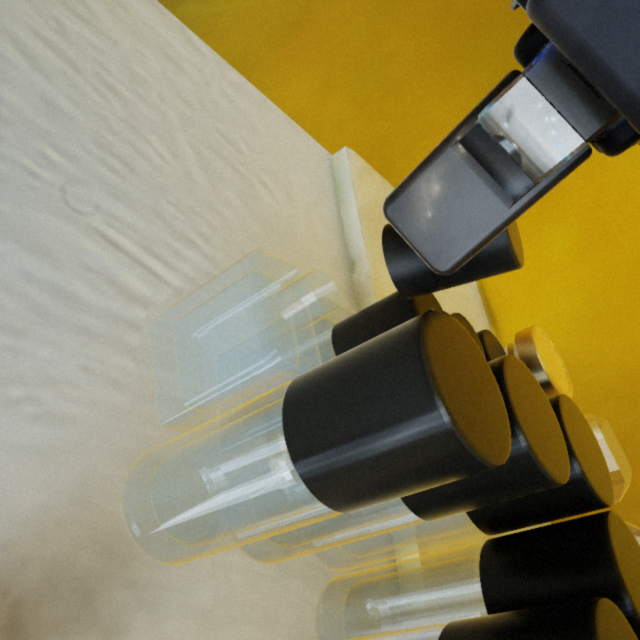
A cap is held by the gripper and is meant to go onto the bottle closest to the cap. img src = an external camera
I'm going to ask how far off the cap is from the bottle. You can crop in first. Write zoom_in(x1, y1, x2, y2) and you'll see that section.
zoom_in(260, 120, 570, 430)
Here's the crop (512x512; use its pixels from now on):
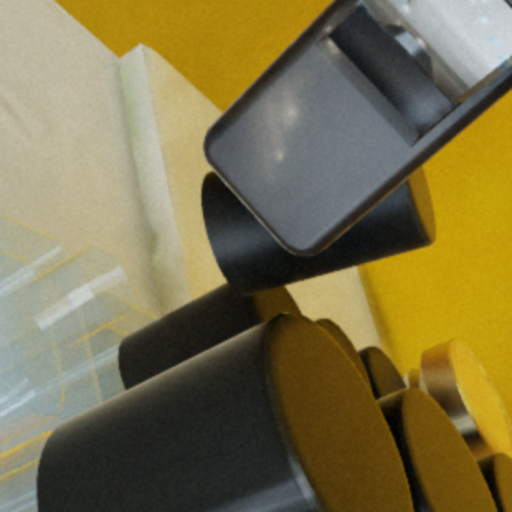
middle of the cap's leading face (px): (229, 233)
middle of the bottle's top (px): (107, 280)
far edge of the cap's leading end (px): (246, 222)
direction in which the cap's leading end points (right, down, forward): [-0.85, 0.24, 0.47]
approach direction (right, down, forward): [-0.75, 0.41, 0.51]

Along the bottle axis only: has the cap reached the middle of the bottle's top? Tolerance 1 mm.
no
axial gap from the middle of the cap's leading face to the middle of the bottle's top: 20 mm
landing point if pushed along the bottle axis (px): (125, 293)
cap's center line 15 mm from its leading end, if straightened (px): (318, 183)

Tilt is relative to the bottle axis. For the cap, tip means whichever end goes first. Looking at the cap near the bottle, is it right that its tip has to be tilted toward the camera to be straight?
No

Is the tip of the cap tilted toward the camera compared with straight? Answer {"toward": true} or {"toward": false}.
{"toward": true}

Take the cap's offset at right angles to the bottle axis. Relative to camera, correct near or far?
Near

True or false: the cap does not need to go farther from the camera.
True

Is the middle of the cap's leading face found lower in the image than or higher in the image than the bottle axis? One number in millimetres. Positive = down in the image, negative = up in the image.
3

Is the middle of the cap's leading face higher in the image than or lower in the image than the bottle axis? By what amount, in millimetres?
3 mm lower

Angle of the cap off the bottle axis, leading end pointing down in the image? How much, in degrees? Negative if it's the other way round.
-12
